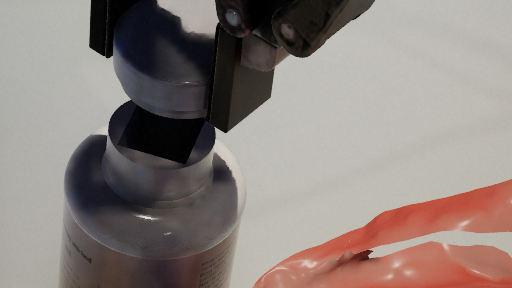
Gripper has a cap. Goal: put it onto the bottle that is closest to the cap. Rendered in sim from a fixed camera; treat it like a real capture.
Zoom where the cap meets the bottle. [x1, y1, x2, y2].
[70, 0, 290, 220]
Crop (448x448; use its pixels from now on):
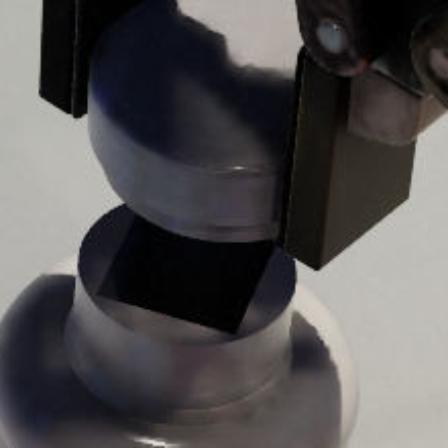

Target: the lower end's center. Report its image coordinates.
(226, 151)

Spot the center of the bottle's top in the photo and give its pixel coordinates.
(187, 267)

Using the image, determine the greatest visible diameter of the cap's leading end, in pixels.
254

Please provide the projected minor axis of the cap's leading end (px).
177

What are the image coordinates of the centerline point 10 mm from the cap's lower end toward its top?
(229, 100)

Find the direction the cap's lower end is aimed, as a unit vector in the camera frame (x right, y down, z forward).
[-0.08, 0.68, 0.72]

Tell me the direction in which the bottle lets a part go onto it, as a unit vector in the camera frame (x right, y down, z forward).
[-0.12, 0.71, 0.69]

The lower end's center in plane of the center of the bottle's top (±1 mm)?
No

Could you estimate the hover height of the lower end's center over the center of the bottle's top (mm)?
17.8

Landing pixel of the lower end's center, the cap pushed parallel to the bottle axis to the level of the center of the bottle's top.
(214, 241)

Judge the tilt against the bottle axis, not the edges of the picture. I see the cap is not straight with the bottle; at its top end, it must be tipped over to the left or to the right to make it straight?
It must be tipped to the right.

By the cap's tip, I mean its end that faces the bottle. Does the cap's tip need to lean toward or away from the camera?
It needs to lean toward the camera.

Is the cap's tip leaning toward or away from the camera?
It's leaning away from the camera.

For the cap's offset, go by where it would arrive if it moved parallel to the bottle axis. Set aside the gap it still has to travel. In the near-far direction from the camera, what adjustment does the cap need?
Move it nearer the camera.

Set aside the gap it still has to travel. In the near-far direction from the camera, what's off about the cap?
It's too far from the camera.
